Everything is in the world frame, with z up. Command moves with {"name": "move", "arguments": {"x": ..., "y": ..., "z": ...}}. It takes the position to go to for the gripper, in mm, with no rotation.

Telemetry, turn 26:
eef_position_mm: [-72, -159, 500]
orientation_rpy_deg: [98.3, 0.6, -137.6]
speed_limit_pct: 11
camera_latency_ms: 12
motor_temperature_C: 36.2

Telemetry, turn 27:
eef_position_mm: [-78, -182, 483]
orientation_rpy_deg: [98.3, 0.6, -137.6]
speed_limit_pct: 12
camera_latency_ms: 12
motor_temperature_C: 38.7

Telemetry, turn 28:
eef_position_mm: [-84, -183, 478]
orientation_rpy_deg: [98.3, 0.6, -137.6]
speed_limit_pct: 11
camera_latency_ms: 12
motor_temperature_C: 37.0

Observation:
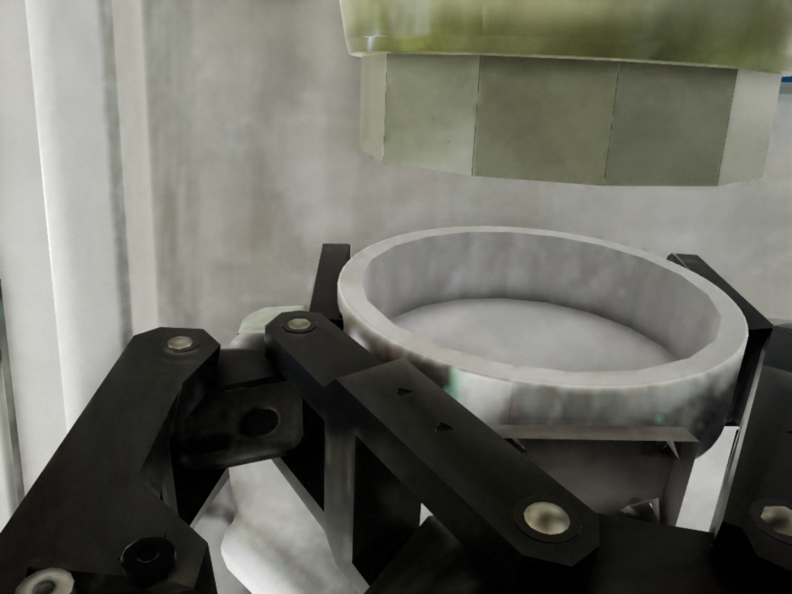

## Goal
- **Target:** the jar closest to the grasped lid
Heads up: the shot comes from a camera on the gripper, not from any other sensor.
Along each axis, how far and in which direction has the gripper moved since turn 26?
[-12, -24, -22]
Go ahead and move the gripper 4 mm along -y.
{"name": "move", "arguments": {"x": -84, "y": -187, "z": 478}}
